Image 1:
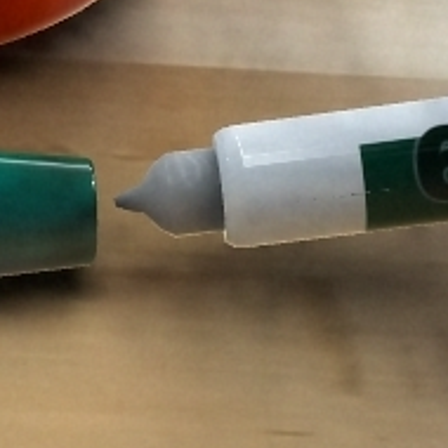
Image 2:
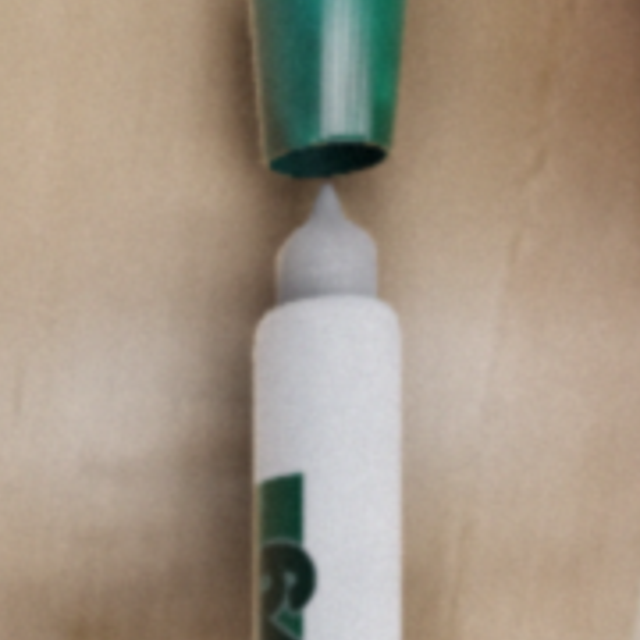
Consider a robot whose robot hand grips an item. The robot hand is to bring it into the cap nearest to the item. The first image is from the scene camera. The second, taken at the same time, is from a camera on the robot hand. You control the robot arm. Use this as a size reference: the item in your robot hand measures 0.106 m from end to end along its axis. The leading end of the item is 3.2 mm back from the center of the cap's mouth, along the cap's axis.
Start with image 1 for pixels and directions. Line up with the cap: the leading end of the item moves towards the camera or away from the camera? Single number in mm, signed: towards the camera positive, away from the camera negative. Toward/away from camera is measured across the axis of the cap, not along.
-1

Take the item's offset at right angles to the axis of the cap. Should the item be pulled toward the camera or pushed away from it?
pushed

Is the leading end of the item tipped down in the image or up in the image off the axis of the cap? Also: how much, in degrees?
Down, 6°

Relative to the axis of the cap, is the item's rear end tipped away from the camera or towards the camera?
Towards

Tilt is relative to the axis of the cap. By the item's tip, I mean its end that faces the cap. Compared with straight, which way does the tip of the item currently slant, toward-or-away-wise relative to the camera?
Away from the camera

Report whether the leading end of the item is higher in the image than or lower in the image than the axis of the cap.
Higher

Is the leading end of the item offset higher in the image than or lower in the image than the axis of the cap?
Higher
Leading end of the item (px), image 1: [114, 202]
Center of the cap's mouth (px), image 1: [91, 211]
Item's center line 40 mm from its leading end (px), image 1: [394, 166]
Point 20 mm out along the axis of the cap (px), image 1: [230, 207]
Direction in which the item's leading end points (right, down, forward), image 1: [-0.99, 0.13, 0.01]
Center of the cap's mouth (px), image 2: [327, 160]
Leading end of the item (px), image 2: [326, 186]
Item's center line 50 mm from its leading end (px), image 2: [326, 613]
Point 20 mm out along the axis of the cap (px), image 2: [326, 339]
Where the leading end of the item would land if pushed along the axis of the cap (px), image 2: [326, 156]
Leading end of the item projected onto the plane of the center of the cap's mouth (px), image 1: [92, 203]
